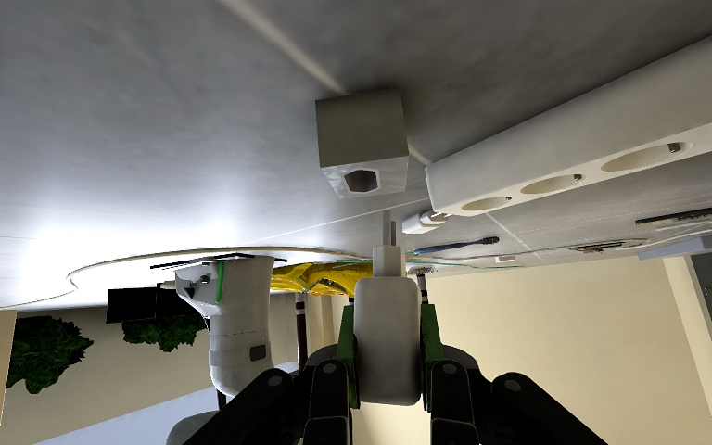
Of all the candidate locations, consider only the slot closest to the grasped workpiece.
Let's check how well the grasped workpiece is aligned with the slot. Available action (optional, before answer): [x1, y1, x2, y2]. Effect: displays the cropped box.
[200, 105, 540, 445]
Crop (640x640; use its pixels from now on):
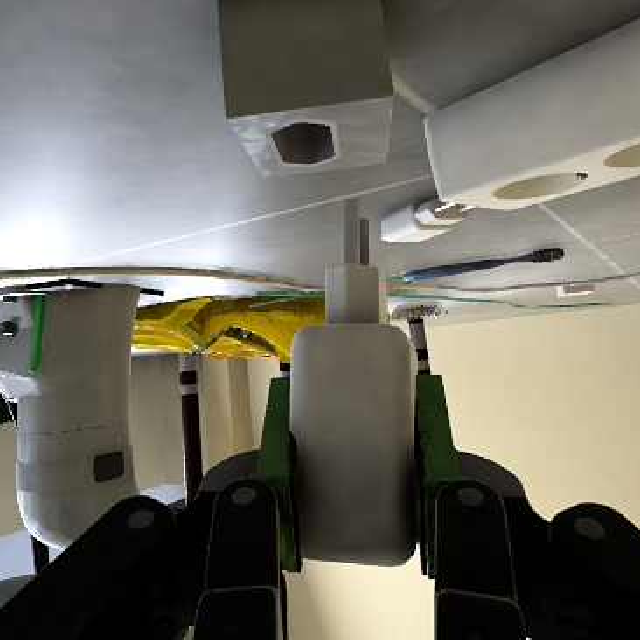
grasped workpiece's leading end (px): [357, 211]
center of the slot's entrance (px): [305, 145]
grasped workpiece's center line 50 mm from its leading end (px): [359, 406]
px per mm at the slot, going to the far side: 1.3
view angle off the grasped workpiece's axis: 73.0°
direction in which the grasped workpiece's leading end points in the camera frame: [0.02, -0.96, 0.28]
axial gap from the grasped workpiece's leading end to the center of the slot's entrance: 20.1 mm
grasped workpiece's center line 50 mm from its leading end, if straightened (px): [380, 405]
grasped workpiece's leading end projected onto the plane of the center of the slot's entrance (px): [348, 140]
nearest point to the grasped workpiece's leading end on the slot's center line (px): [312, 216]
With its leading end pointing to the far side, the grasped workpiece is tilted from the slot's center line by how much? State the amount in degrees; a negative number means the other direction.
3.7
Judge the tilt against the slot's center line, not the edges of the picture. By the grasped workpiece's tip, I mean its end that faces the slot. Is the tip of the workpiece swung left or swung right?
It's swung right.
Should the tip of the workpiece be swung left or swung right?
It should be swung left.
